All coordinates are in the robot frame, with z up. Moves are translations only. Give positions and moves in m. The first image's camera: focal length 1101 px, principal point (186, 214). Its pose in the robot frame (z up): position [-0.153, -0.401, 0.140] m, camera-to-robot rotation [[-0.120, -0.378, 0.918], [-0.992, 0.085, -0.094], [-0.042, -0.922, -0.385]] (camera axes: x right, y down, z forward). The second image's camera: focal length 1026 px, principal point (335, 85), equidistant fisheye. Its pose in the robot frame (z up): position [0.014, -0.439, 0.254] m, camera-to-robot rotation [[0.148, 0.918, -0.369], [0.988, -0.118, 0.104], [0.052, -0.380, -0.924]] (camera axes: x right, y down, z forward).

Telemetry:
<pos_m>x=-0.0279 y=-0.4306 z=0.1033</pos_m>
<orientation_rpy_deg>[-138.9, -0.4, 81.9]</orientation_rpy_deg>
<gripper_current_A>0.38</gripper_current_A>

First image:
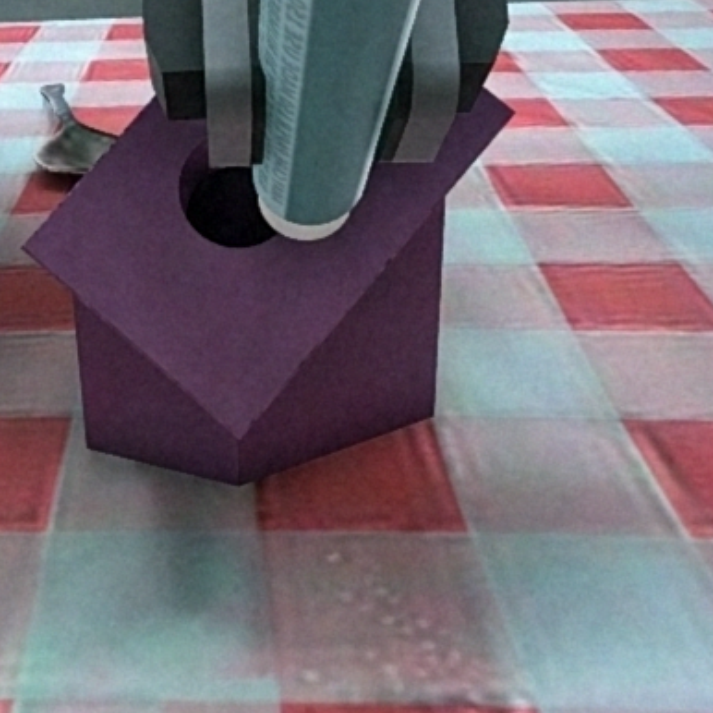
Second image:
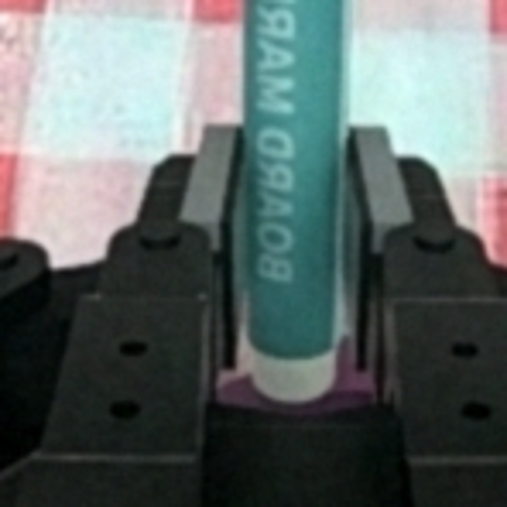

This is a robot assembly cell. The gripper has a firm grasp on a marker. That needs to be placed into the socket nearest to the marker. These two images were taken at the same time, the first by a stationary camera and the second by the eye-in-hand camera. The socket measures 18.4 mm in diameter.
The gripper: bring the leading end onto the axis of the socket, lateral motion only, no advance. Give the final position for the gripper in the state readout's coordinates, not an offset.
x=-0.0253 y=-0.4210 z=0.1055
